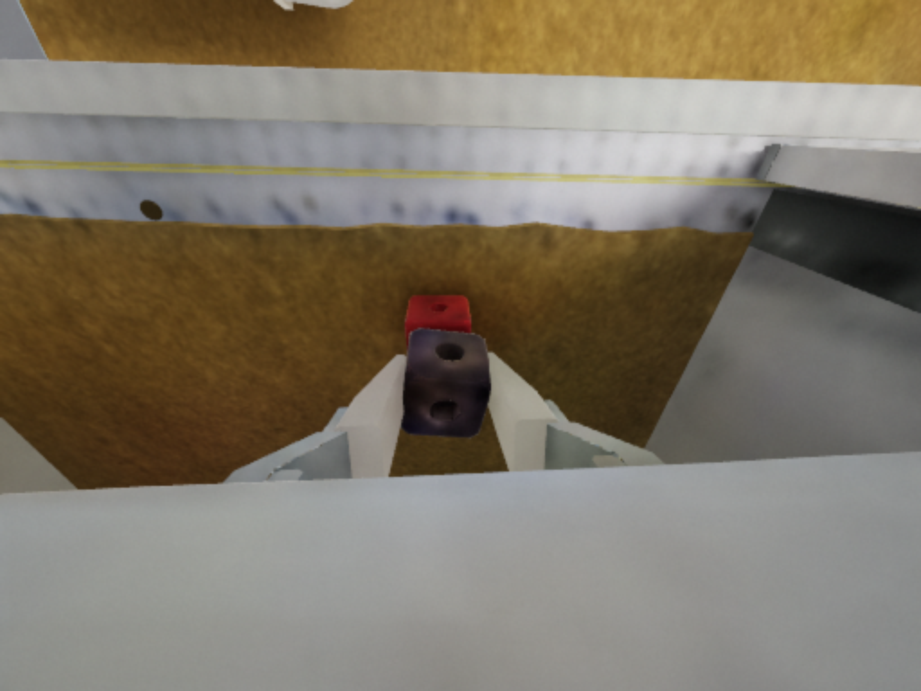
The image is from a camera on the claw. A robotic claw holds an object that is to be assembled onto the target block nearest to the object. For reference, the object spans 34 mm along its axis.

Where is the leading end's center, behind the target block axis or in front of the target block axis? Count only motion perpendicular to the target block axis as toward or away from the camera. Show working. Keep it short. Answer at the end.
Leading end at (443, 358), target block at (438, 351)
Gap along the axis ≈ 11.7 mm
Pushed straight on, it lands at (443, 345)
Its miss has a component of 6.0 px toward the viewer
Scale that way ≈ 1.62 px/mm
Offset = 6.0 / 1.62 = 3.7 mm
Answer: in front
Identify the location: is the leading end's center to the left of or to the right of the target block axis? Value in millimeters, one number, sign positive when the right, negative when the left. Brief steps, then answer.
Leading end at (443, 358), target block at (438, 351)
Gap along the axis ≈ 11.7 mm
Pushed straight on, it lands at (443, 345)
Its miss has a component of 4.5 px to the right
Scale that way ≈ 1.95 px/mm
Offset = 4.5 / 1.95 = 2.3 mm
Answer: +2.3
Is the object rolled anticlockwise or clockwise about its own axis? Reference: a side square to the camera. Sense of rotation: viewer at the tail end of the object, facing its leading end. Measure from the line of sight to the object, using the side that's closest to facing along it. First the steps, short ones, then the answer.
Across its leading end, its midline runs from (408, 355) to (477, 361)
Square to the camera, that would run from (408, 359) to (478, 357)
So it's rolled about 9° clockwise
Answer: clockwise
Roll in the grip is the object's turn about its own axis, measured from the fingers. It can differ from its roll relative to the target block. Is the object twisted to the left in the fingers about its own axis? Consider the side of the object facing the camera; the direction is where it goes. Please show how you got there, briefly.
Across its leading end, its midline runs from (408, 355) to (477, 361)
Square in the fingers, that would run from (408, 359) to (478, 357)
So it's rolled about 9° to the right
Answer: no
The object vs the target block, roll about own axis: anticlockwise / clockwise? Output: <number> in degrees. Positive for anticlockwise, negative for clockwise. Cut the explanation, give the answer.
-8
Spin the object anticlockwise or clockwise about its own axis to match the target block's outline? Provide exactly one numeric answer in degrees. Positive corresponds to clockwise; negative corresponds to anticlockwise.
-8
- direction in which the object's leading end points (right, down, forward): [-0.06, -0.58, 0.81]
